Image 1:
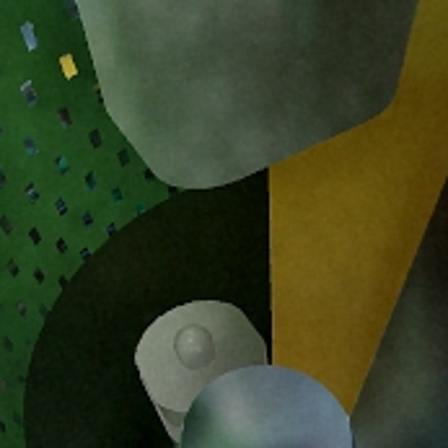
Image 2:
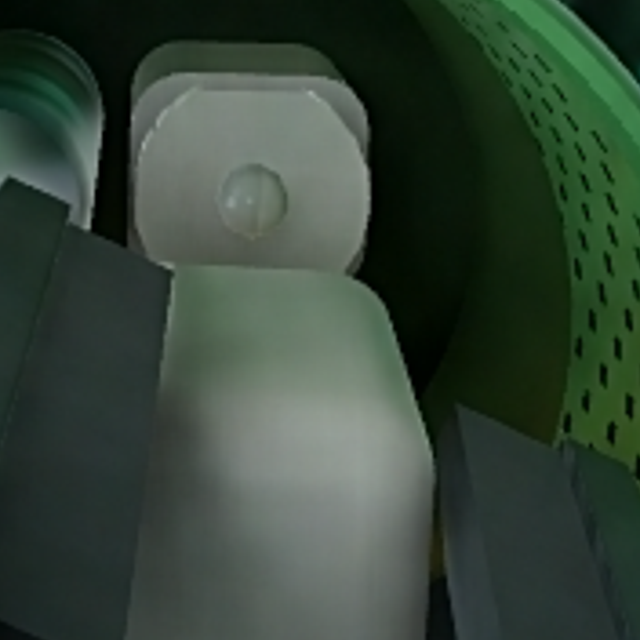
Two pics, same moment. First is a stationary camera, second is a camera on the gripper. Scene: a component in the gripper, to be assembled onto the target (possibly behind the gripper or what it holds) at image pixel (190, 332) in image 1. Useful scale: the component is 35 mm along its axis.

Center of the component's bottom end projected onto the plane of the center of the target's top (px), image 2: (226, 314)
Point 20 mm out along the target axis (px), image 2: (266, 249)
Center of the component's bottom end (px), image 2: (240, 403)
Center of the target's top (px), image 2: (254, 207)
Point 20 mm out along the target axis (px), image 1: (158, 227)
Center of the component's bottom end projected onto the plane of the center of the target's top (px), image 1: (253, 313)
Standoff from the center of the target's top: 30.8 mm
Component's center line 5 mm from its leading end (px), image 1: (230, 30)
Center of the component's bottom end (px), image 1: (233, 95)
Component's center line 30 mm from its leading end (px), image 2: (249, 541)
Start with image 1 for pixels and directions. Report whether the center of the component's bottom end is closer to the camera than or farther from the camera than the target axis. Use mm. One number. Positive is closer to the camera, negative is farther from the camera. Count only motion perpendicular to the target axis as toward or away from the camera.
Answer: -1.0
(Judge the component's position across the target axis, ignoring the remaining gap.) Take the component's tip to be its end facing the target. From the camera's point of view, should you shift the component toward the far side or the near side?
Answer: The near side
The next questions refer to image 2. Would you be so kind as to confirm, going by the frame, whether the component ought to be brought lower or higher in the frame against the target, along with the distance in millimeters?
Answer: Higher, 9.1 mm
